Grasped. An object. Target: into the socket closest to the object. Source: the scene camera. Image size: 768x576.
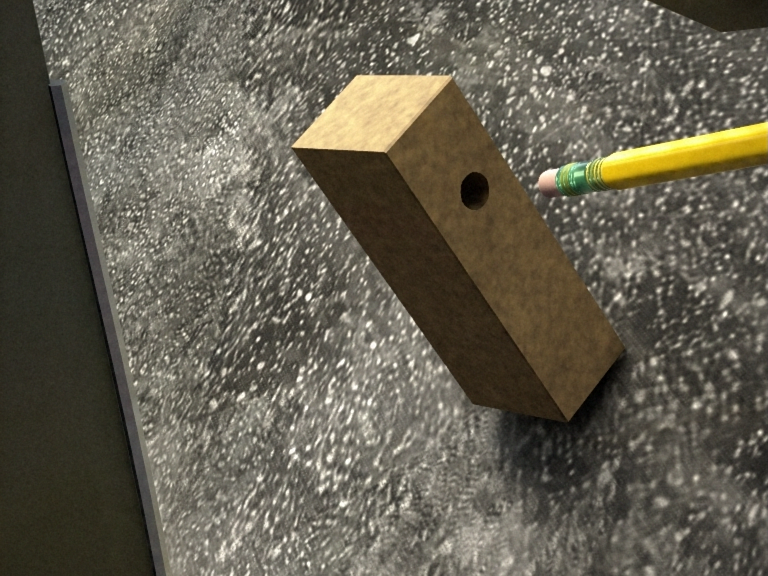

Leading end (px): (547, 184)
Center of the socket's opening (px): (474, 191)
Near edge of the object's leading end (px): (536, 184)
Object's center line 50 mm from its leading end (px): (694, 156)
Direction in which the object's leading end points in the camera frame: [-0.53, 0.07, 0.85]
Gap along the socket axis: 0.026 m
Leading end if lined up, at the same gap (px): (552, 196)
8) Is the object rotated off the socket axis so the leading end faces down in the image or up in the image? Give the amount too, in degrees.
Down, 9°
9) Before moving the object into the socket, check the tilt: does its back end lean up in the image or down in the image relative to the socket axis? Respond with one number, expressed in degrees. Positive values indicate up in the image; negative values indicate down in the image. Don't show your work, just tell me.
9
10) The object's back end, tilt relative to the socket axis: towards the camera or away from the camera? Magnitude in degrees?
Towards, 7°
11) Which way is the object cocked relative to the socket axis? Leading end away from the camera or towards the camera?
Away
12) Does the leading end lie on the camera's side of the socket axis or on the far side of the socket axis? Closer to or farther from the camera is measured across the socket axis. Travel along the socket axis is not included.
Camera's side
